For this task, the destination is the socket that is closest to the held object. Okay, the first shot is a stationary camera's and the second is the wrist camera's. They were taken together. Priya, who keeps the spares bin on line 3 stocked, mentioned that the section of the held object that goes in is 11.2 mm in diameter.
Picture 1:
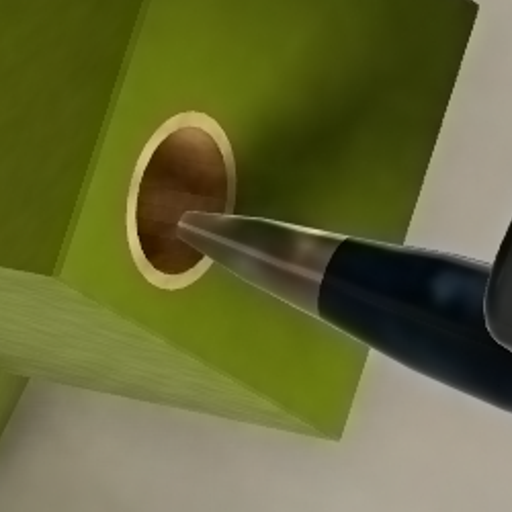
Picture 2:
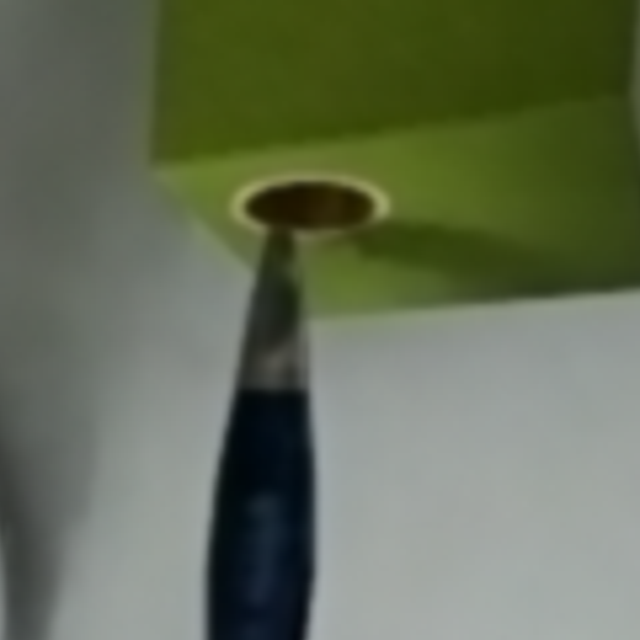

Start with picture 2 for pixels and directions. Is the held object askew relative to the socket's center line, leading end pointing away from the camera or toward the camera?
Toward
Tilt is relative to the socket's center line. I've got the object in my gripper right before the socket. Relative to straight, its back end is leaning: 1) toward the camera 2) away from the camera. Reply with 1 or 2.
2
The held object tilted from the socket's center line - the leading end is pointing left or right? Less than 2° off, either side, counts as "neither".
neither
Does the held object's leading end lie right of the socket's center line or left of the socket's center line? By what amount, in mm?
Left, 2.5 mm
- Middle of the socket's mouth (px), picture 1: x=181, y=200
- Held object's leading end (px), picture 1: x=183, y=224
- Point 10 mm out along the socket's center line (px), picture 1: x=276, y=218
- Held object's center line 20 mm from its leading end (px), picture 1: x=392, y=297
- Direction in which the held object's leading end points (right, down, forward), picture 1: [-0.87, -0.31, 0.38]
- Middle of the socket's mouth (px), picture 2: x=309, y=207
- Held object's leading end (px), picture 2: x=282, y=225
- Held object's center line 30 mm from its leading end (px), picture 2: x=261, y=541
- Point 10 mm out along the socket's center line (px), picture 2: x=302, y=314
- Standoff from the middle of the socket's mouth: 1.8 mm
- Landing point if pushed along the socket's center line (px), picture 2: x=283, y=206
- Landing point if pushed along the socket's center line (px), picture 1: x=166, y=221
